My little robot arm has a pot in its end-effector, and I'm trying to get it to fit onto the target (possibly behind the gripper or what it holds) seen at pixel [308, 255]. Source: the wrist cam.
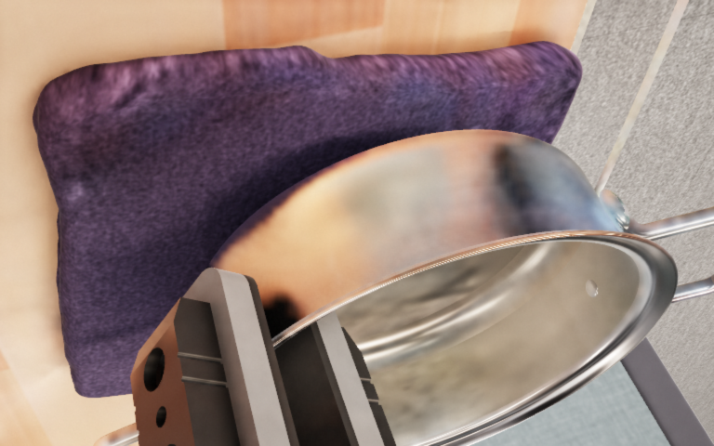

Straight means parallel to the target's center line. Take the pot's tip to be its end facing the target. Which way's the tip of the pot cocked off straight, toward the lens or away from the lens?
Toward

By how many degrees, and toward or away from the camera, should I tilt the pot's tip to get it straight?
3 degrees, away from the camera.

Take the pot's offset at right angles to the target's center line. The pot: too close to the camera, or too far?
Too close

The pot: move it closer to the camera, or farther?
Farther
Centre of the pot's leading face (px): (389, 256)
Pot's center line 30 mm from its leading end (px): (440, 381)
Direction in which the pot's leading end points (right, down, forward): [-0.31, -0.79, 0.52]
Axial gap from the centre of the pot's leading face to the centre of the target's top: 11.5 mm
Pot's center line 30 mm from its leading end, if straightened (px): (445, 376)
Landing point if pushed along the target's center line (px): (370, 216)
